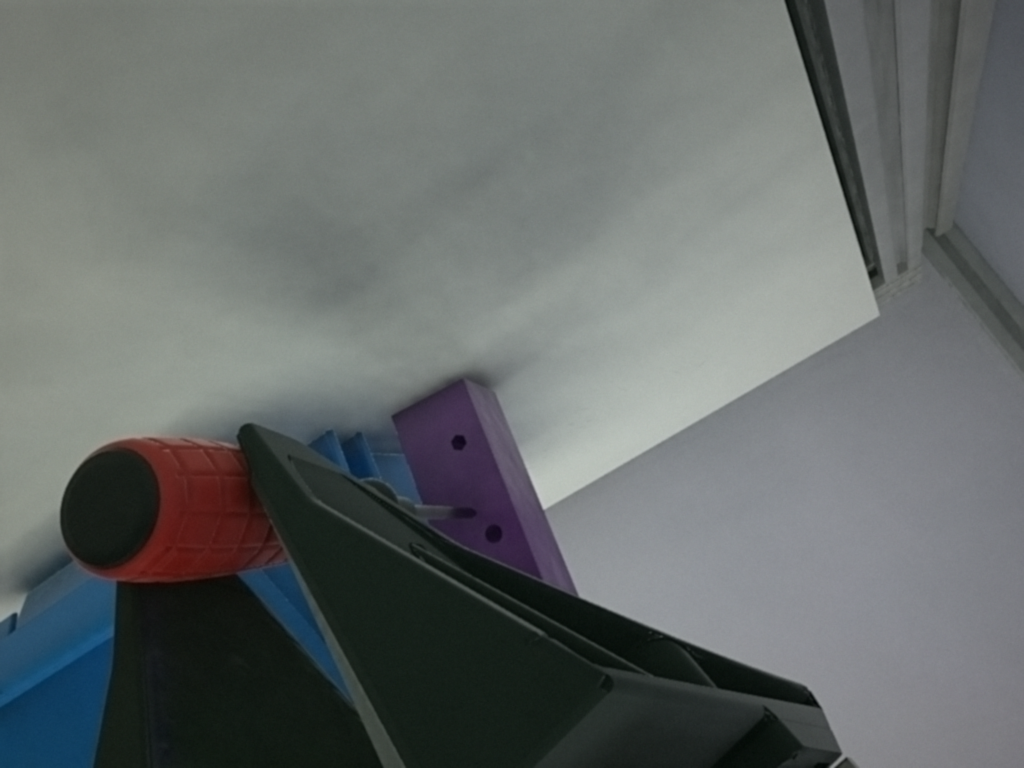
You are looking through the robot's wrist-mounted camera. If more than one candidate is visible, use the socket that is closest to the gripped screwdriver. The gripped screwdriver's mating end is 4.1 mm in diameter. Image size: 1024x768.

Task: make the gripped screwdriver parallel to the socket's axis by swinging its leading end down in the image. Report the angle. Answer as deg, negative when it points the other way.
-1

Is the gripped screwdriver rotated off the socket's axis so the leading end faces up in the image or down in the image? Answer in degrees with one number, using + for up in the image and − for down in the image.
-1

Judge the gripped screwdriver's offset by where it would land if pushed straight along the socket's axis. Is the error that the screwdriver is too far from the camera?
Yes

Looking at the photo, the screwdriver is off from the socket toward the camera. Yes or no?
No

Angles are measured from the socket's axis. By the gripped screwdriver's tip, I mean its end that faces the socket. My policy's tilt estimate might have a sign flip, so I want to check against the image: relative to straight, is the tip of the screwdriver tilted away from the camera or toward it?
The tip is tilted away from the camera.

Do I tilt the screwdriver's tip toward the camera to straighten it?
Yes.
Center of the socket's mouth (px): [493, 533]
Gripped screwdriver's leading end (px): [474, 513]
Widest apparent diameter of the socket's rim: 19 px
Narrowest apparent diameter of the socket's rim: 17 px
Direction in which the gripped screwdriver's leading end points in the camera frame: [0.26, 0.19, 0.95]
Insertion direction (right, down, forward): [0.33, 0.17, 0.93]
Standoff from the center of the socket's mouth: 2 mm
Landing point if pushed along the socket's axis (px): [477, 513]
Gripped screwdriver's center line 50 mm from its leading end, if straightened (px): [412, 515]
